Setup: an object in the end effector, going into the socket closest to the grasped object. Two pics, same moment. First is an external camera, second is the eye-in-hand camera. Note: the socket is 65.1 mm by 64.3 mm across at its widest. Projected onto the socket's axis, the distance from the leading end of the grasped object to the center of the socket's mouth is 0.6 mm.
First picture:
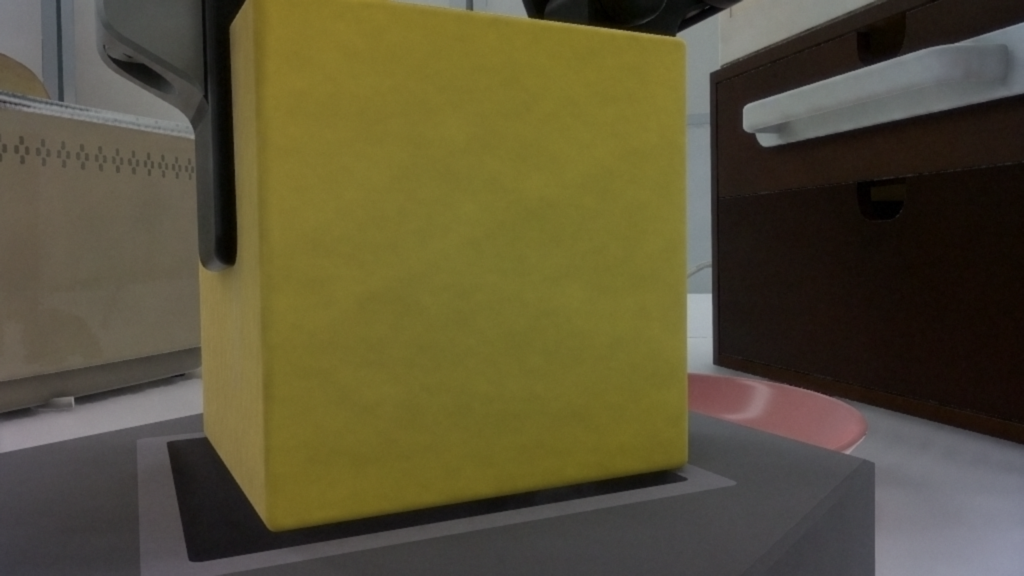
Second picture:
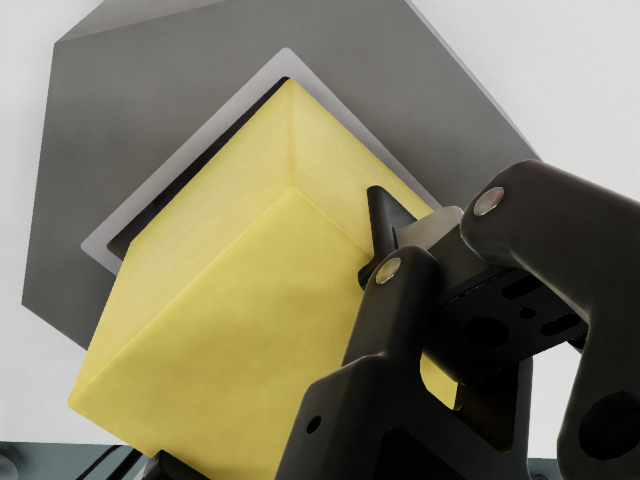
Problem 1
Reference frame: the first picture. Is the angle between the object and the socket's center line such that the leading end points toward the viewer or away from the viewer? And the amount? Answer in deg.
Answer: 0°
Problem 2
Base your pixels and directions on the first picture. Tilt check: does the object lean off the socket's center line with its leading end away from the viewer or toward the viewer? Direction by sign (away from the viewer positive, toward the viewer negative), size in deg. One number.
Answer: 0
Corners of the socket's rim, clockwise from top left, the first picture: (166, 441), (503, 404), (692, 480), (189, 564)
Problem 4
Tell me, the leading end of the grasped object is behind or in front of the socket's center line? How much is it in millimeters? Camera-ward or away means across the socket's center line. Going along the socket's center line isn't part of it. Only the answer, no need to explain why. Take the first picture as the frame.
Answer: Behind, 1.7 mm
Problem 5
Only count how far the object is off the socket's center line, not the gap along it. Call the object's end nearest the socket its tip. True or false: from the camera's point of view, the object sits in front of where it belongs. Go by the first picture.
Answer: False
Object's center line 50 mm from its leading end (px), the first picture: (418, 135)
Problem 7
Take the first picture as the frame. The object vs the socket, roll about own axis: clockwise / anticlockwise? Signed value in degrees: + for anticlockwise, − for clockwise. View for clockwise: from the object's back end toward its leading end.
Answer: +2
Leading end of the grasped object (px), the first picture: (423, 450)
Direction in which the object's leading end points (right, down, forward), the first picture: [0.01, 1.00, 0.04]
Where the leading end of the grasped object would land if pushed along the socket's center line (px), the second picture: (294, 236)
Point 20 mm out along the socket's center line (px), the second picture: (281, 290)
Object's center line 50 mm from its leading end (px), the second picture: (296, 358)
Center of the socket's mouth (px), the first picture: (397, 458)
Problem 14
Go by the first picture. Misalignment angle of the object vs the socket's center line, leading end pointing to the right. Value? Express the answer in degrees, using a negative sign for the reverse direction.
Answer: -1
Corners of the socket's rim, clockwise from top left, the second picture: (104, 246), (285, 73), (458, 249), (280, 385)
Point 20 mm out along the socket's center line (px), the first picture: (393, 331)
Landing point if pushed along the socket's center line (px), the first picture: (424, 454)
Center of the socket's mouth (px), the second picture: (282, 247)
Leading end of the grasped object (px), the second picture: (294, 237)
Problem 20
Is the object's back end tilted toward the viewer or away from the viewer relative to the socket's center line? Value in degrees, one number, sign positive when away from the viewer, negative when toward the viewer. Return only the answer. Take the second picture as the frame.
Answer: -1
